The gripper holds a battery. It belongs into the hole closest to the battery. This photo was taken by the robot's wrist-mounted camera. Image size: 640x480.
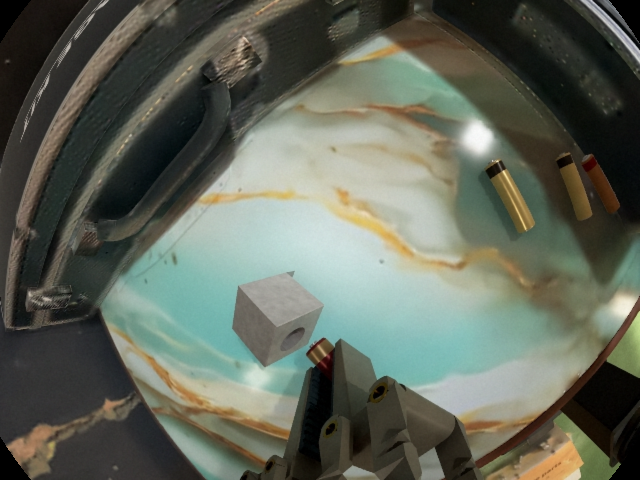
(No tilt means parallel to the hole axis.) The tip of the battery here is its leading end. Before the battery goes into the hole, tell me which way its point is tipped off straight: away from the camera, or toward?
Toward
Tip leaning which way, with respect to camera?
Toward the camera.
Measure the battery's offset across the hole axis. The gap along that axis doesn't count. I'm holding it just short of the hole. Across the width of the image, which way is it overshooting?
To the right.
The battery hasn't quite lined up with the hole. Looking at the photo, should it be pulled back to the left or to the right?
It should be pulled back to the left.
